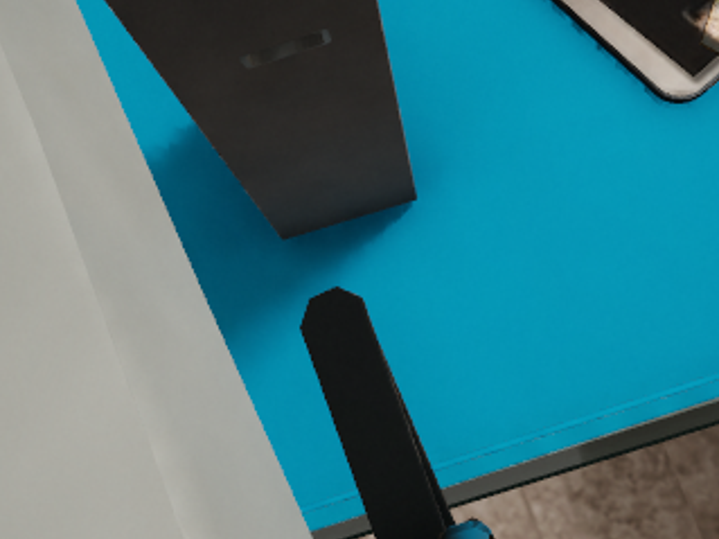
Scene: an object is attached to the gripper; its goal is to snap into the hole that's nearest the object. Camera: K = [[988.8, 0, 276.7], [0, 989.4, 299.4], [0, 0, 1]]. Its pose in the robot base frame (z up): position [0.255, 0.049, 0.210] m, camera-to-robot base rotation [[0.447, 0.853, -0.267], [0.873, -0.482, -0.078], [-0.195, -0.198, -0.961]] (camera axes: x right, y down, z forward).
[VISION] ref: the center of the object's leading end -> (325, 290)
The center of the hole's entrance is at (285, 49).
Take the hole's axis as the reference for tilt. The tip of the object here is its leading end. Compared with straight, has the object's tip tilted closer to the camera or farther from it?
Closer to the camera.
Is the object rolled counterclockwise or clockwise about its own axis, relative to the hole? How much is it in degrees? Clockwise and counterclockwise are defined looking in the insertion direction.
16° counterclockwise
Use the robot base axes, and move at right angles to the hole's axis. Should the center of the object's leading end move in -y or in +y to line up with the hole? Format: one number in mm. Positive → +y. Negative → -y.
3.3
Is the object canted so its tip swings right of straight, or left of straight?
Left
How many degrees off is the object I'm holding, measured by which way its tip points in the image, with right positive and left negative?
-6°
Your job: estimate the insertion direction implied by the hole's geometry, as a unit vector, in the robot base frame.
[-0.97, 0.22, 0.00]
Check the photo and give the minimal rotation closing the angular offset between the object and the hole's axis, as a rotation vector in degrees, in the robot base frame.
[-1, -6, -5]
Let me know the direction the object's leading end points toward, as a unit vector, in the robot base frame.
[-0.99, 0.13, 0.11]
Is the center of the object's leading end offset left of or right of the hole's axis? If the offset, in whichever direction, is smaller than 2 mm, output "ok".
Left
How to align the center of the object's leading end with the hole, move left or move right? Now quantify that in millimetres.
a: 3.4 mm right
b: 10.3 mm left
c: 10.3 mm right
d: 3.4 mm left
a
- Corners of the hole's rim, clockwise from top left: (245, 56), (320, 31), (324, 43), (251, 67)
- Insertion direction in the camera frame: [-0.24, -0.94, 0.24]
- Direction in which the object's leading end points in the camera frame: [-0.35, -0.93, 0.15]
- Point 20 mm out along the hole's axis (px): (321, 181)
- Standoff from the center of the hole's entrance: 34.6 mm
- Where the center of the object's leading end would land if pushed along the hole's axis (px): (262, 56)
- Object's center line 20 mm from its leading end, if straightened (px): (365, 439)
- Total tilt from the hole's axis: 8°
